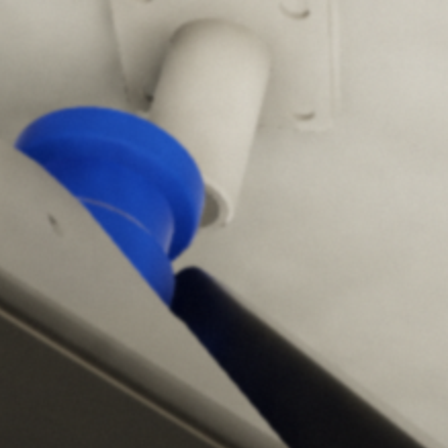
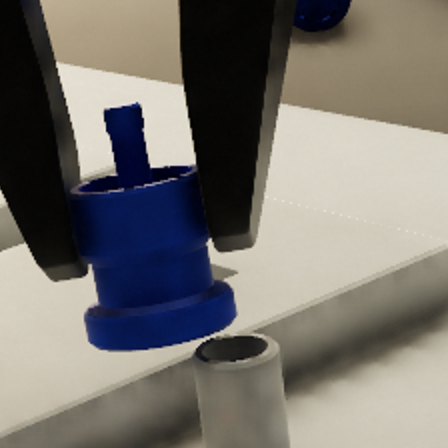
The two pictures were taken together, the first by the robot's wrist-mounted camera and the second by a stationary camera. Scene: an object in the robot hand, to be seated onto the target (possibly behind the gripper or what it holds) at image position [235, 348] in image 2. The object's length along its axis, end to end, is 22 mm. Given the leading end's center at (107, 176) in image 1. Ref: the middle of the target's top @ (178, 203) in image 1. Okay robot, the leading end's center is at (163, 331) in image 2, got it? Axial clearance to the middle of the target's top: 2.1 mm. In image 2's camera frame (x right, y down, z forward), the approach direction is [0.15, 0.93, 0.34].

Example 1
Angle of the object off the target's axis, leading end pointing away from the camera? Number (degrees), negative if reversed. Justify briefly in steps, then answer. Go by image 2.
If it were straight, the object would be seen about 69° from end-on
It's seen about 78° from end-on
Its back end leans 78 - 69 = 9° away from the camera, so its leading end points toward the camera
Answer: -9

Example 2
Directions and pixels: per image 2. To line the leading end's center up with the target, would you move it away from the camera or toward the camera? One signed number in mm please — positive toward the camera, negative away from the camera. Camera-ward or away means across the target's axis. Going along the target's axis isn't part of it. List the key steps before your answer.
Image 2: leading end at (163, 331), target at (235, 348)
Image 1: leading end at (107, 176), target at (178, 203)
Let g be the gap along the axis, d the offset away from image 2's camera, and s the offset to the right in image 2
s ≈ -6.6 mm
In image 2 it looks 2.5 mm out along the axis: 0.93 g + 0.38 d + 0.01 s = 2.5
In image 1 it looks -0.5 mm out along the axis: 0.83 g - 0.52 d + 0.21 s = -0.5
Solving: g = 2.1 mm, d = 1.6 mm
Answer: 1.6

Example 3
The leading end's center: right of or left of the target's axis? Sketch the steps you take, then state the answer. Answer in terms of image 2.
Leading end at (163, 331), target at (235, 348)
Gap along the axis ≈ 2.1 mm
Pushed straight on, it lands at (166, 351)
Its miss has a component of 68.8 px left
Scale that way ≈ 10.47 px/mm
Offset = 68.8 / 10.47 = 6.6 mm
Answer: left

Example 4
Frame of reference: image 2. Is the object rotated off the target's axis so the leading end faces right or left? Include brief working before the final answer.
Leading end at (163, 331)
20 mm back along its center line: (125, 126)
If it were straight, that would be at (135, 131)
The difference has a component of 10.6 px left
At about 10.75 px/mm, that's 10.6 / 10.75 = 1.0 mm
Its back end leans asin(1.0 / 20) = 3° that way, so its leading end points right
Answer: right
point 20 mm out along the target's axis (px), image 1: (113, 437)
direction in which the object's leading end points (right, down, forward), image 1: [0.23, -0.66, 0.71]
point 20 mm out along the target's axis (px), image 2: (210, 147)
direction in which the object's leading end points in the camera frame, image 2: [0.19, 0.96, 0.19]
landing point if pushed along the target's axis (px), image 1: (114, 154)
